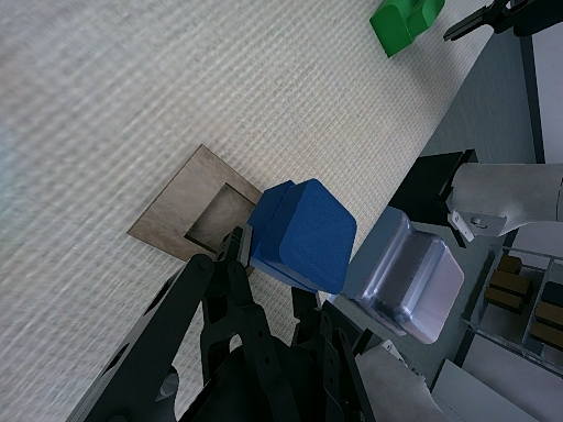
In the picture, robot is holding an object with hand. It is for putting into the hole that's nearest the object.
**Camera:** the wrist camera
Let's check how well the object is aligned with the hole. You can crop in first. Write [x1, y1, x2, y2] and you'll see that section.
[180, 110, 390, 320]
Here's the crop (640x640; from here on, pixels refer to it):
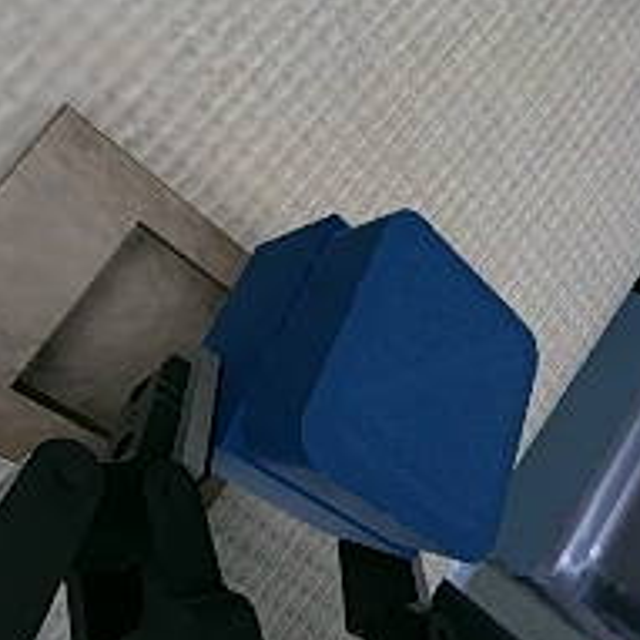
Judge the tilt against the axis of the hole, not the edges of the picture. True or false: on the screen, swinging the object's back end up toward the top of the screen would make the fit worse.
True
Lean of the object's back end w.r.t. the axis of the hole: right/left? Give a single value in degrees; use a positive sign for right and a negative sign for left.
11
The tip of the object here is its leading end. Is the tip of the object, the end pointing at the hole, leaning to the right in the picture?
No
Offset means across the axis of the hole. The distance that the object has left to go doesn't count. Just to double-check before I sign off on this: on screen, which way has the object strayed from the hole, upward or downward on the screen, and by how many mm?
Downward, 5.9 mm
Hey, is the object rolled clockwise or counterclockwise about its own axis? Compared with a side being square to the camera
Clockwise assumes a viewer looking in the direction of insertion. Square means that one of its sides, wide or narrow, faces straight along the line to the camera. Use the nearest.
clockwise
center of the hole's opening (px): (160, 356)
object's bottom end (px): (290, 389)
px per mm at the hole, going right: 3.1
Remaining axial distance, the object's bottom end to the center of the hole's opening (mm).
Hard to tell at this size: roughly 25 to 45 mm. A closer look would settle it.
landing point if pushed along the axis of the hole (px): (249, 364)
